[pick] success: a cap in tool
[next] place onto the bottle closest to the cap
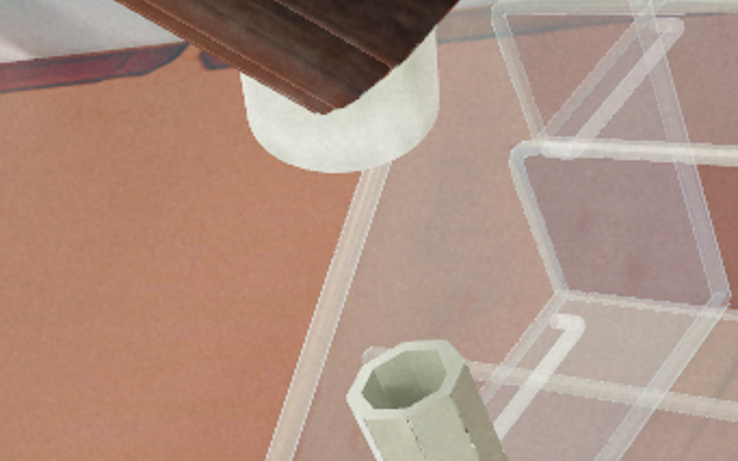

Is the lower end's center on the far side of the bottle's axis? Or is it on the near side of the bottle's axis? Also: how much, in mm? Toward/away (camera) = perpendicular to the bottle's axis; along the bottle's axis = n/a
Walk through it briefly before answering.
Lower end at (343, 104), bottle at (405, 379)
Gap along the axis ≈ 30.7 mm
Pushed straight on, it lands at (460, 377)
Its miss has a component of 21.2 px to the near side
Scale that way ≈ 5.95 px/mm
Offset = 21.2 / 5.95 = 3.6 mm
=> near side, 3.6 mm

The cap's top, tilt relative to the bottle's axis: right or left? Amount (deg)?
right, 13°

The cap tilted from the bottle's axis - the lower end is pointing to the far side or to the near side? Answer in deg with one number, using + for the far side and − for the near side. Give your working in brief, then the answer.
If it were straight, the cap would be seen about 65° from end-on
It's seen about 48° from end-on
Its top leans 65 - 48 = 17° to the near side, so its lower end points to the far side
=> 17
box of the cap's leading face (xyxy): [247, 41, 438, 172]
